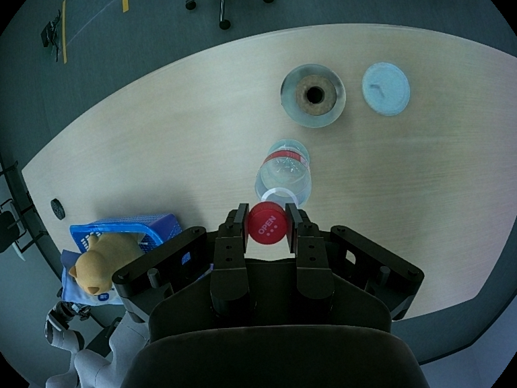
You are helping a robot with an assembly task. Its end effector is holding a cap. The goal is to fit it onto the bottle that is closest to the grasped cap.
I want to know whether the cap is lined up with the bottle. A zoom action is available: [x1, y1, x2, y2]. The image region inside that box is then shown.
[210, 150, 310, 250]
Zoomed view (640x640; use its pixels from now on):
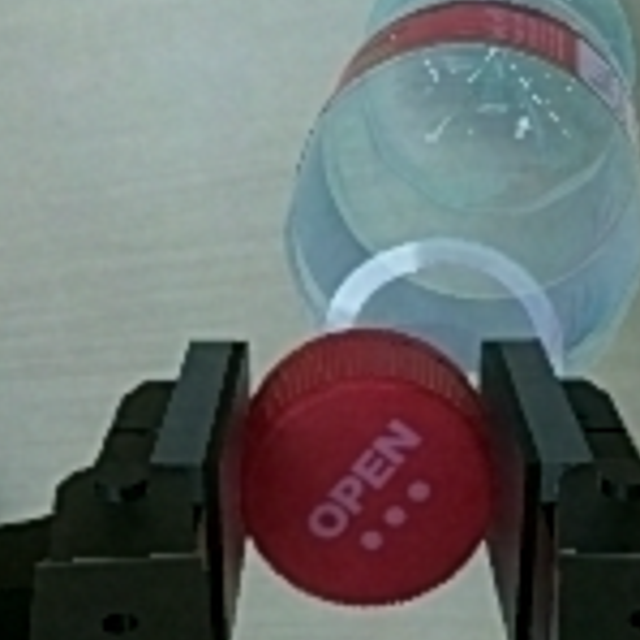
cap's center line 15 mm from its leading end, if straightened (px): (344, 519)
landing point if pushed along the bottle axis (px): (391, 349)
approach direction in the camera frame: [0.19, -0.44, 0.88]
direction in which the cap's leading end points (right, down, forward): [0.02, -0.29, 0.96]

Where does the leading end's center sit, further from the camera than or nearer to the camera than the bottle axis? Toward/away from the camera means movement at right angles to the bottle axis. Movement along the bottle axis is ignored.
further
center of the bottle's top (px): (442, 353)

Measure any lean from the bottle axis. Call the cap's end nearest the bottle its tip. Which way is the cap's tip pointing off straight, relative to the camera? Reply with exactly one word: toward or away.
away

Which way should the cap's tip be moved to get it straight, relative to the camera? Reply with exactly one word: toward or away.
toward

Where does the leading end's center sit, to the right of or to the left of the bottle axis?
left
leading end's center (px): (365, 444)
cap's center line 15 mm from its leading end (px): (367, 501)

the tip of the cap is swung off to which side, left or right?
left

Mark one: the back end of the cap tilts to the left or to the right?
right
